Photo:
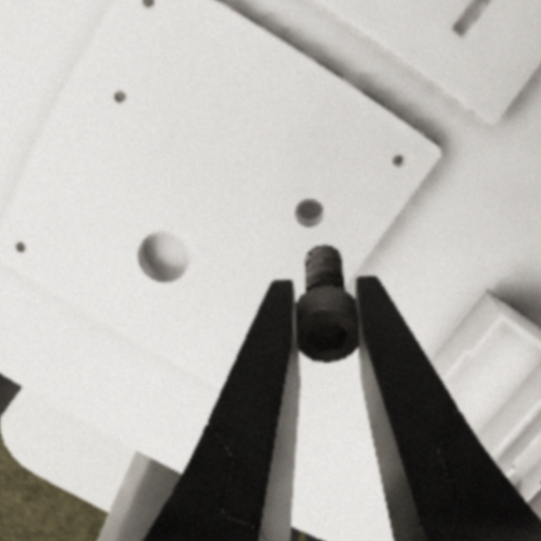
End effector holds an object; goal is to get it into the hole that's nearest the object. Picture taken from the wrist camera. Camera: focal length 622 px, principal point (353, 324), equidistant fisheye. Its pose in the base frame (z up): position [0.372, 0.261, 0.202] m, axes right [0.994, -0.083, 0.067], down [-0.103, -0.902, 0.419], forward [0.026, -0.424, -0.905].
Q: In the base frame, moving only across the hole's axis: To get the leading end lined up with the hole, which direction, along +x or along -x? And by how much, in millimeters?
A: 3.3 mm -x
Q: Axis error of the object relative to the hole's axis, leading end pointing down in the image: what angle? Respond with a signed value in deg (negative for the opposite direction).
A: -12
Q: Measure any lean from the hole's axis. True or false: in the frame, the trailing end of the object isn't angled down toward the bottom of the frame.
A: False
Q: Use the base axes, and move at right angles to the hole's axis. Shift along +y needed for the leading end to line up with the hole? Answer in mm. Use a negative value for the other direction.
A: -3.7
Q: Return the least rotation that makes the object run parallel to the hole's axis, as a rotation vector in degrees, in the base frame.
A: [-12, 1, 0]
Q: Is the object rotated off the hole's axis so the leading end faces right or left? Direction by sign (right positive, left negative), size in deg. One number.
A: 0
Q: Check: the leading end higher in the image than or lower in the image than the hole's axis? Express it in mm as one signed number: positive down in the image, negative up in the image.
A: -3.9
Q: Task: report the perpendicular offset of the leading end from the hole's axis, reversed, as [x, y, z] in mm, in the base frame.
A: [-3.3, -3.7, 0.0]
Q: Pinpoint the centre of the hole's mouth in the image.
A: (309, 213)
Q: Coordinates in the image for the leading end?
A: (323, 259)
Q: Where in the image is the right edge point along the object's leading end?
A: (341, 258)
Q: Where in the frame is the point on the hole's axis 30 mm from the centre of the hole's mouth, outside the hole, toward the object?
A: (309, 241)
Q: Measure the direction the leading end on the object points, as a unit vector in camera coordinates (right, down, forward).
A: [-0.07, -0.60, 0.80]
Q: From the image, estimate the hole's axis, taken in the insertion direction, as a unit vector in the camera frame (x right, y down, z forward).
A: [-0.07, -0.42, 0.91]
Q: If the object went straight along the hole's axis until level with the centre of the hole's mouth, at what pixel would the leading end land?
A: (319, 200)
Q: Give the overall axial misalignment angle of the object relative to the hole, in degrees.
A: 12
